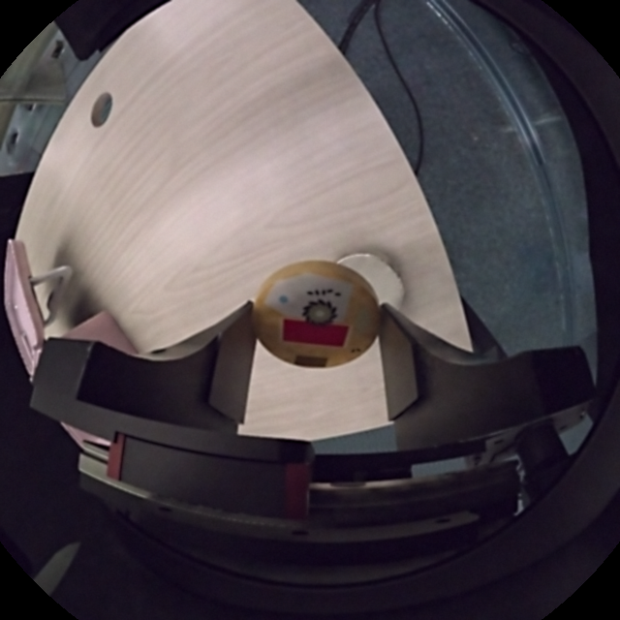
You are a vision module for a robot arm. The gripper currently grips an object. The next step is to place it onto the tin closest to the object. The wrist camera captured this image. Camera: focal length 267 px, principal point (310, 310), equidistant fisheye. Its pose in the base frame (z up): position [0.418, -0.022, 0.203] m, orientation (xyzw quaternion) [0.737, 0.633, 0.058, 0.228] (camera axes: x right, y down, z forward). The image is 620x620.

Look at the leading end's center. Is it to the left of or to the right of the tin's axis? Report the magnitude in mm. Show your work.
Leading end at (316, 316), tin at (362, 294)
Gap along the axis ≈ 69.9 mm
Pushed straight on, it lands at (332, 278)
Its miss has a component of 32.9 px to the left
Scale that way ≈ 1.26 px/mm
Offset = 32.9 / 1.26 = 26.1 mm
Answer: 26.1 mm left

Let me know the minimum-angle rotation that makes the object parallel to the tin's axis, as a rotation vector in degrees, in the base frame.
[6, -15, 0]

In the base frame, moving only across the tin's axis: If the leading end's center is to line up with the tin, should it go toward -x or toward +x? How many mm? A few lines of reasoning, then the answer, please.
Move to the right ≈ 26.2 mm, along [0.34, 0.94, 0.00]
Move further from the camera ≈ 7.9 mm, along [0.94, -0.34, 0.00]
x: 26.2 × 0.34 + 7.9 × 0.94 = 16.3 mm
Answer: 16.3 mm +x

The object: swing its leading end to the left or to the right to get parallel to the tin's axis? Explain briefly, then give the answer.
Leading end at (316, 316)
10 mm back along its center line: (316, 328)
If it were straight, that would be at (313, 324)
The difference has a component of 3.6 px to the right
At about 1.91 px/mm, that's 3.6 / 1.91 = 1.9 mm
Its tail end leans asin(1.9 / 10) = 11° that way, so its leading end points to the left
Answer: Right

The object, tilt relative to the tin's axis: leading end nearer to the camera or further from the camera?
Nearer

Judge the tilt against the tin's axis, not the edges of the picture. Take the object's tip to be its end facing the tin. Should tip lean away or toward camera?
away

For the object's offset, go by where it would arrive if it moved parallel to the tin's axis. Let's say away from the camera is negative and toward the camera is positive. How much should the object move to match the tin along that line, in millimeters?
-7.9 mm

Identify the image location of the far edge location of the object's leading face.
(307, 357)

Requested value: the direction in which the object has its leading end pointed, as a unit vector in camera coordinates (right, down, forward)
[0.04, -0.62, 0.78]
